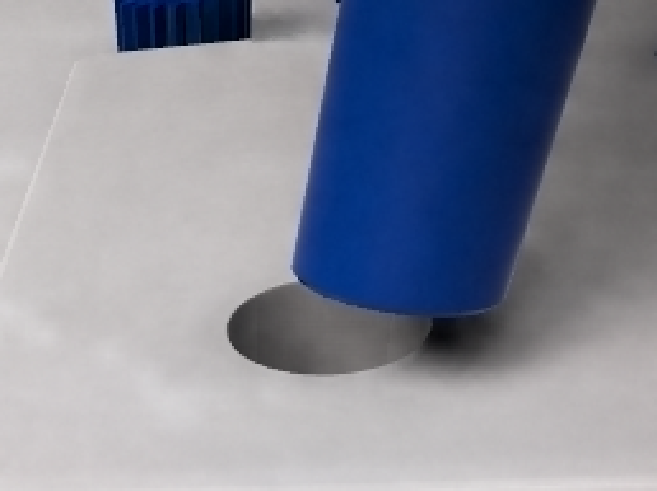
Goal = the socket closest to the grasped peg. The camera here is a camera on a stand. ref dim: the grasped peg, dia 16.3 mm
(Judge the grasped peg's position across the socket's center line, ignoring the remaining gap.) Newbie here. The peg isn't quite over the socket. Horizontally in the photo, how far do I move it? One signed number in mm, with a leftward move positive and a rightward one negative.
+5 mm
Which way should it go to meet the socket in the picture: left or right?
Left
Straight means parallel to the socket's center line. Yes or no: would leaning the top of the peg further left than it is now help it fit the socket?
yes
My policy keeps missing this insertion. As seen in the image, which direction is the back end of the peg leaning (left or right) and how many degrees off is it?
Right, 8.2 degrees
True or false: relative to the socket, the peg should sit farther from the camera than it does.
True
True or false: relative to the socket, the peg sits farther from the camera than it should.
False
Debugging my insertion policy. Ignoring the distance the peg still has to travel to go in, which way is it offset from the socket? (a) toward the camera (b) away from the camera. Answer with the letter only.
a
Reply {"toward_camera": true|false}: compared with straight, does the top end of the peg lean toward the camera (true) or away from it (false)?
{"toward_camera": false}
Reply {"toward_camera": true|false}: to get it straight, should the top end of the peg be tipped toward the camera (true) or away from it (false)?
{"toward_camera": true}
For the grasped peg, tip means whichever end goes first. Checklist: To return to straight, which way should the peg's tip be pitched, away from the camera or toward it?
The tip should be pitched 10.8° away from the camera.
